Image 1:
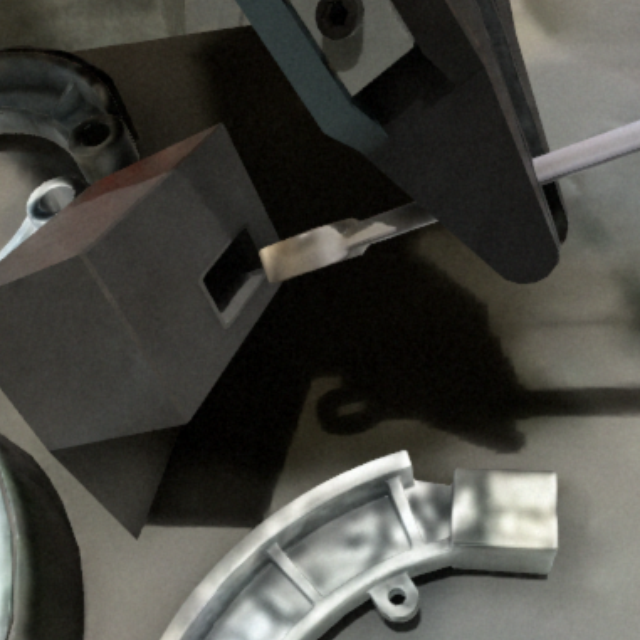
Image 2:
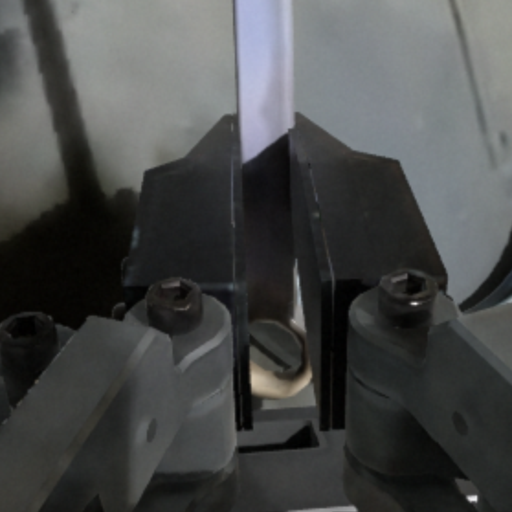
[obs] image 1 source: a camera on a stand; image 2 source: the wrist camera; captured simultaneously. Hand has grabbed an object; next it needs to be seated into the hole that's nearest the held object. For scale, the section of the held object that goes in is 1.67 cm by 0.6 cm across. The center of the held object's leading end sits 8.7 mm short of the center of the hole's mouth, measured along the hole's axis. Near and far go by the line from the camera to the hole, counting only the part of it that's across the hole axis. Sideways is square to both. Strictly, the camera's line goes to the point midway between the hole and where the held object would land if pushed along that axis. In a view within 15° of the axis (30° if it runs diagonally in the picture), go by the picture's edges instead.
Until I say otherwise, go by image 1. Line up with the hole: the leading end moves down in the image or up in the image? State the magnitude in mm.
0.5 mm up
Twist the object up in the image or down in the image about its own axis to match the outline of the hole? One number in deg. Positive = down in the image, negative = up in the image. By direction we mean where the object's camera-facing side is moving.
21
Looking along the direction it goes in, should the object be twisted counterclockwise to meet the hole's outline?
Yes.
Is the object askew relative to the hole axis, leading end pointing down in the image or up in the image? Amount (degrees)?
1° down
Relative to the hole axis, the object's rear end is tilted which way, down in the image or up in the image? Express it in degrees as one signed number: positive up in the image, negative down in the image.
1
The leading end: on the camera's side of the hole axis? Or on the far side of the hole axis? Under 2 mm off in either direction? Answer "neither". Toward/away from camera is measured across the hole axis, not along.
camera's side
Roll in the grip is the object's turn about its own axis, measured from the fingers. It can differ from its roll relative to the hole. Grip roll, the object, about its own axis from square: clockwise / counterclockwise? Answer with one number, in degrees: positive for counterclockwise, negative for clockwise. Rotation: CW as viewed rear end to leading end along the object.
-16
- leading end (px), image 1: [270, 266]
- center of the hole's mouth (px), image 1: [236, 274]
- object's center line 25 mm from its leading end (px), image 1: [405, 218]
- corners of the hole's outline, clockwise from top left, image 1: [245, 225], [267, 269], [227, 325], [201, 279]
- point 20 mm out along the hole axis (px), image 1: [333, 242]
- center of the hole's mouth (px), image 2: [257, 437]
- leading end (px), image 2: [270, 391]
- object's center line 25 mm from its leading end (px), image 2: [267, 252]
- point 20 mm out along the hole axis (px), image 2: [253, 329]
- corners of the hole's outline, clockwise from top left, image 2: [197, 427], [310, 418], [321, 447], [200, 456]
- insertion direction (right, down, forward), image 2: [0.05, 0.96, 0.26]
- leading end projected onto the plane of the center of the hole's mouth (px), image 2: [272, 437]
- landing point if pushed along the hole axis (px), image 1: [230, 279]
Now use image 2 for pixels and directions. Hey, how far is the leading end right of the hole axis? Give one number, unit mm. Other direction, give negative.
2.5
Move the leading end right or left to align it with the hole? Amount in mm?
2.5 mm left
